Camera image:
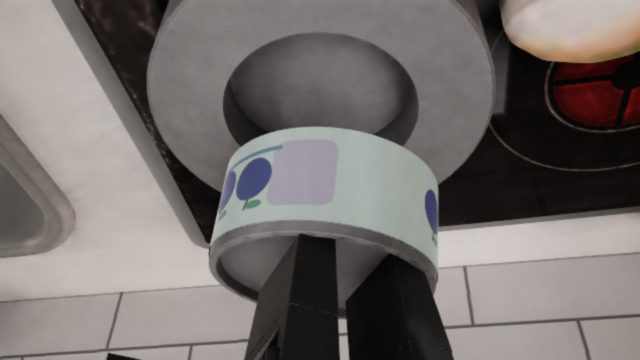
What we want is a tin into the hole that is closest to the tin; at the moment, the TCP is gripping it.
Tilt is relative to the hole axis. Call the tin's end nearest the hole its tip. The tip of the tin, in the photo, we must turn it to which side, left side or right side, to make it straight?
left
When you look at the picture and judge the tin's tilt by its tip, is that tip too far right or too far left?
The tip is too far right.
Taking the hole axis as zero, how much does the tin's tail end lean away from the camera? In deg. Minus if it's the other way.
10
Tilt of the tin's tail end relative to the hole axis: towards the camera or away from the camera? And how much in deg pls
away, 10°
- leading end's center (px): (331, 189)
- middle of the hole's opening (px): (320, 115)
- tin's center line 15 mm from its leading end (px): (326, 234)
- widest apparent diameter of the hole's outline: 196 px
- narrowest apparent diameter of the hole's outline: 146 px
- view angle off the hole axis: 42°
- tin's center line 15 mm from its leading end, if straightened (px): (331, 229)
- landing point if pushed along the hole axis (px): (331, 113)
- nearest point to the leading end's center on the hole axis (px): (318, 190)
